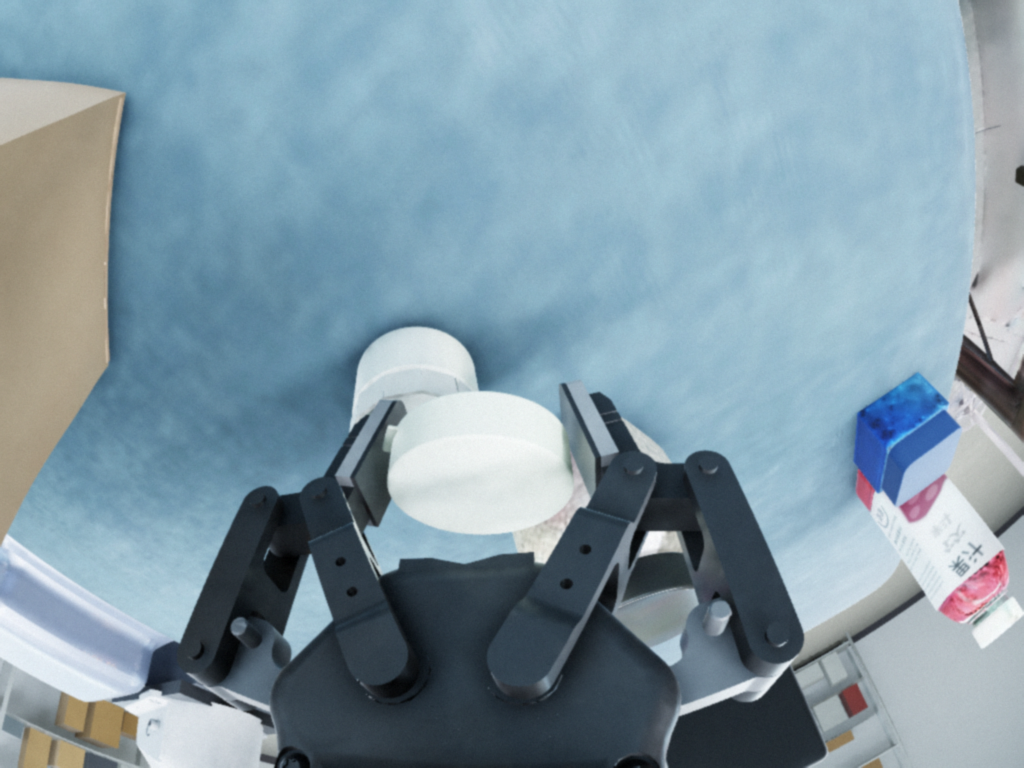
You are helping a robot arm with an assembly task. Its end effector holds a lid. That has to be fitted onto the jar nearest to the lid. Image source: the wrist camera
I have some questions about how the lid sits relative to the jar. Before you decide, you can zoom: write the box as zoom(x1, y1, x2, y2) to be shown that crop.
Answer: zoom(340, 220, 730, 610)
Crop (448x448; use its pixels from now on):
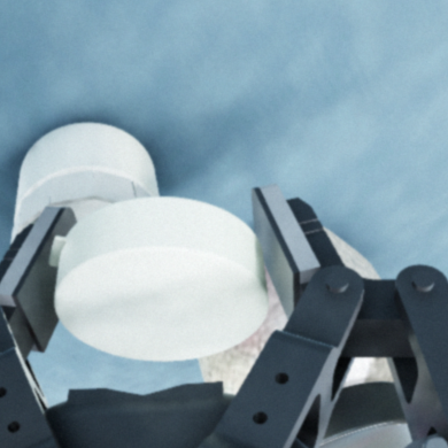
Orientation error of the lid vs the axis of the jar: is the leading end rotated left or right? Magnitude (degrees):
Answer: 8° right
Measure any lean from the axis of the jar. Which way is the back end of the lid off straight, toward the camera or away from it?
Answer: Away from the camera, by 9°.
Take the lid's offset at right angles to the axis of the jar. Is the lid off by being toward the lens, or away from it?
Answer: Toward the lens, 21.3 mm.
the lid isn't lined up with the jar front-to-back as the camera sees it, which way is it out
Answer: forward, toward the camera
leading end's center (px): (161, 263)
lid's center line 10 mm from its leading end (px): (161, 294)
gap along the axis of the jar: 25.9 mm
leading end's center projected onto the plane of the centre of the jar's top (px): (151, 202)
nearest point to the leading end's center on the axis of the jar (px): (93, 321)
